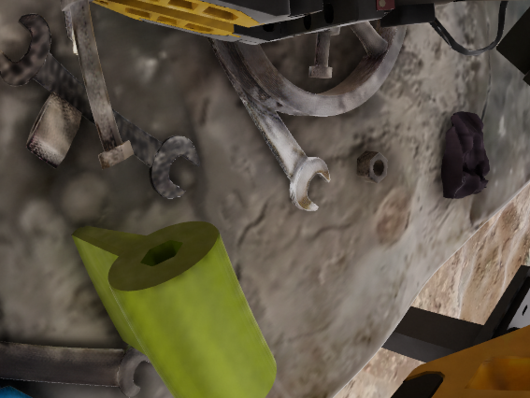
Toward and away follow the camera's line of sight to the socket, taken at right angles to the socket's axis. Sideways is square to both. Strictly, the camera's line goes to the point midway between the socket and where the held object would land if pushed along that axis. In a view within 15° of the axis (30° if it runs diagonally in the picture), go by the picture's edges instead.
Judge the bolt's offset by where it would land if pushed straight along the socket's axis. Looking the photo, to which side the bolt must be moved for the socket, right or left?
Right
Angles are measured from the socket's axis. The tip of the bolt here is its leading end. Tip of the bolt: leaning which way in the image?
Right
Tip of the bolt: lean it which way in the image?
Left
